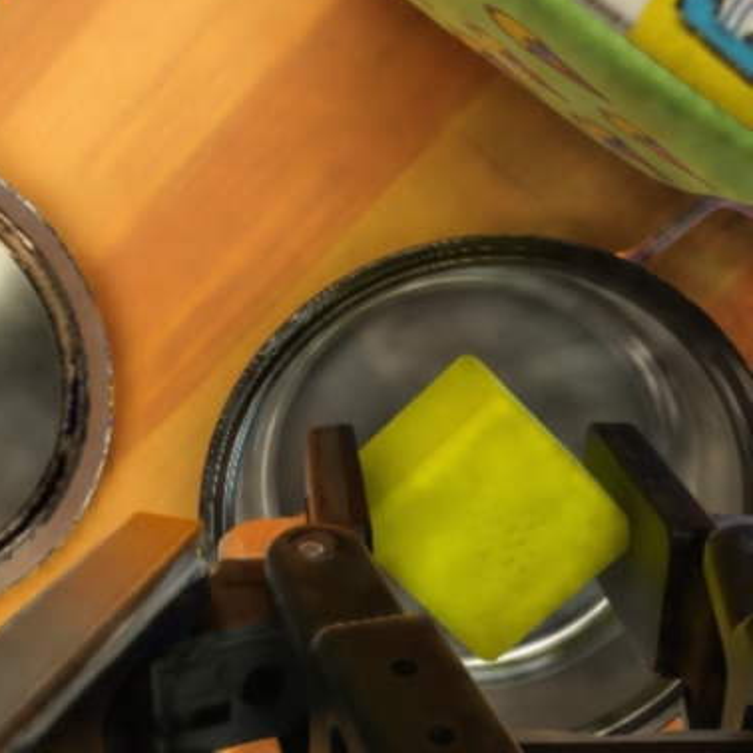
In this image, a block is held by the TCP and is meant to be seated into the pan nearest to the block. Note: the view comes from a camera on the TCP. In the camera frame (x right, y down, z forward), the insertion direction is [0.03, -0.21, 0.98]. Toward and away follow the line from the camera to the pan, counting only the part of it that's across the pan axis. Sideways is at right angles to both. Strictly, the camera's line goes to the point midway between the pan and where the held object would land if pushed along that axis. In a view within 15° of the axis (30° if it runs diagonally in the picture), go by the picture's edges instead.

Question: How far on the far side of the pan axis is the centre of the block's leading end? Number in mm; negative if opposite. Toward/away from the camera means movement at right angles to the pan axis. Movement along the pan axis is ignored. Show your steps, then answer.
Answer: Leading end at (460, 469), pan at (488, 526)
Gap along the axis ≈ 6.4 mm
Pushed straight in, it lands at (454, 457)
Its miss has a component of 76.7 px toward the camera
Scale that way ≈ 5.55 px/mm
Offset = 76.7 / 5.55 = 13.8 mm
=> -13.8
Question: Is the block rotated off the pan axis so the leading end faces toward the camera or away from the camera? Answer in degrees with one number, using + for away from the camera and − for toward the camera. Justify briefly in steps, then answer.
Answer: Leading end at (460, 469)
20 mm back along its center line: (484, 513)
If it were straight, that would be at (483, 511)
The difference has a component of 2.5 px away from the camera
At about 6.5 px/mm, that's 2.5 / 6.5 = 0.4 mm
Its rear end leans asin(0.4 / 20) = 1° that way, so its leading end points toward the camera
=> -1
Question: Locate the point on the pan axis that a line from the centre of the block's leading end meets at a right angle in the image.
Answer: (496, 540)
